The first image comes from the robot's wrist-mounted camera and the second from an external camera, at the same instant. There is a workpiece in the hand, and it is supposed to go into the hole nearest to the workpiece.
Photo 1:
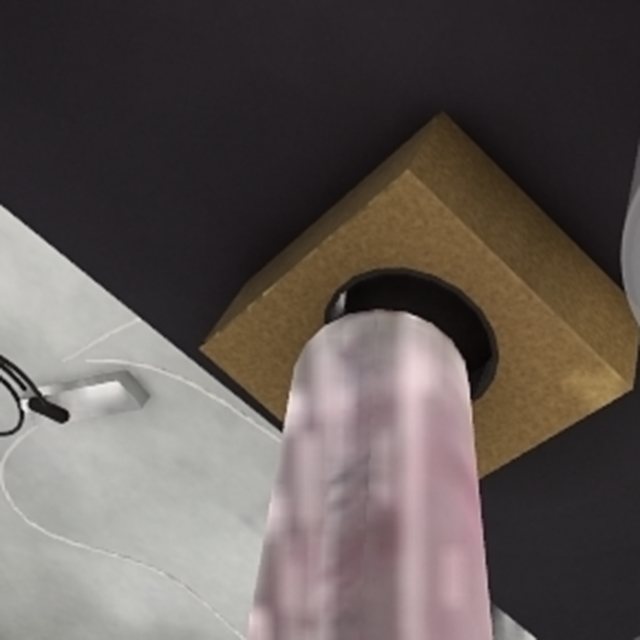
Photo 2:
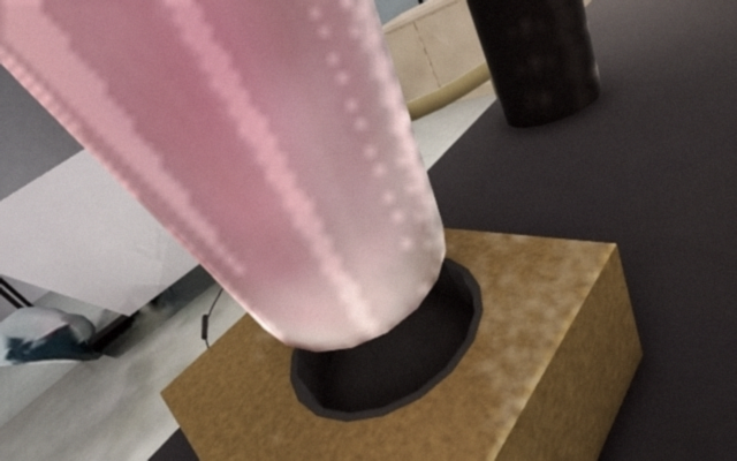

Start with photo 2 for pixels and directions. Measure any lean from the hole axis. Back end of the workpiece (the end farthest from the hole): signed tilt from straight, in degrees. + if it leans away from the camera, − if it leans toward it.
-17.1°
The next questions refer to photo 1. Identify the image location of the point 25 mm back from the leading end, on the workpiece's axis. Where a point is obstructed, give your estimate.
[378, 452]
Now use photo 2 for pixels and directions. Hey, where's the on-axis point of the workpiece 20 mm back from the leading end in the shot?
[300, 182]
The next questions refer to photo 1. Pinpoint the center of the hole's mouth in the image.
[409, 344]
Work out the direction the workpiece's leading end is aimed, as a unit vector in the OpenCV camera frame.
[-0.02, -0.40, 0.92]
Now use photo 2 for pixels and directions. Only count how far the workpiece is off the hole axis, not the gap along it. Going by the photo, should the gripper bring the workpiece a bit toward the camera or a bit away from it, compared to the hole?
A bit toward the camera, 1.8 mm.
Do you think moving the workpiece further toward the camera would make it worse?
No
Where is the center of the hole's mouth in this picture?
[380, 323]
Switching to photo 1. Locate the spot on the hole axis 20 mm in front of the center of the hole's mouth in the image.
[386, 396]
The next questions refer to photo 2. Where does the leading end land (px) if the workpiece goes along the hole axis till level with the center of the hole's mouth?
[382, 316]
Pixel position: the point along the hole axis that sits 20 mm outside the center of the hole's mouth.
[335, 253]
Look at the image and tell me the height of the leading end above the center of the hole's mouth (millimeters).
17.4
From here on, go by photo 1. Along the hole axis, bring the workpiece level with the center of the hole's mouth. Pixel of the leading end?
[401, 341]
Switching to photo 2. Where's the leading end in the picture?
[344, 256]
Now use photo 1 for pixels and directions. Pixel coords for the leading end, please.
[380, 386]
